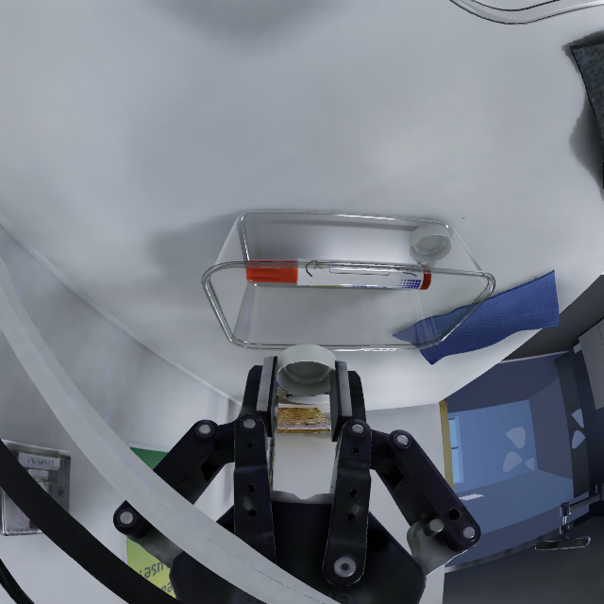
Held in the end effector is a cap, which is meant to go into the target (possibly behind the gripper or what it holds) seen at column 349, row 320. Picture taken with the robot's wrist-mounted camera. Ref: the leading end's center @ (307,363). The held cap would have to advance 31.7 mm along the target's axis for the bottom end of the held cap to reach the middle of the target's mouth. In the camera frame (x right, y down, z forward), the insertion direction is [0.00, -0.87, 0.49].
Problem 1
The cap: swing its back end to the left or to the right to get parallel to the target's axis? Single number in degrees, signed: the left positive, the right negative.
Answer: 1
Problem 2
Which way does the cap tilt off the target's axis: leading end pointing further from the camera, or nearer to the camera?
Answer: Further
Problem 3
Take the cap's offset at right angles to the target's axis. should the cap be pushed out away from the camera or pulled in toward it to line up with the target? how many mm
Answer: pushed out away from the camera, 16.1 mm
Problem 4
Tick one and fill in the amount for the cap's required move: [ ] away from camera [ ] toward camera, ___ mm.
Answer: Away from camera, 16.1 mm
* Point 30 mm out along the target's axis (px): (353,367)
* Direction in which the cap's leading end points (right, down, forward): [0.02, -0.65, 0.76]
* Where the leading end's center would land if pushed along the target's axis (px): (306,310)
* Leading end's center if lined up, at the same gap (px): (353,369)
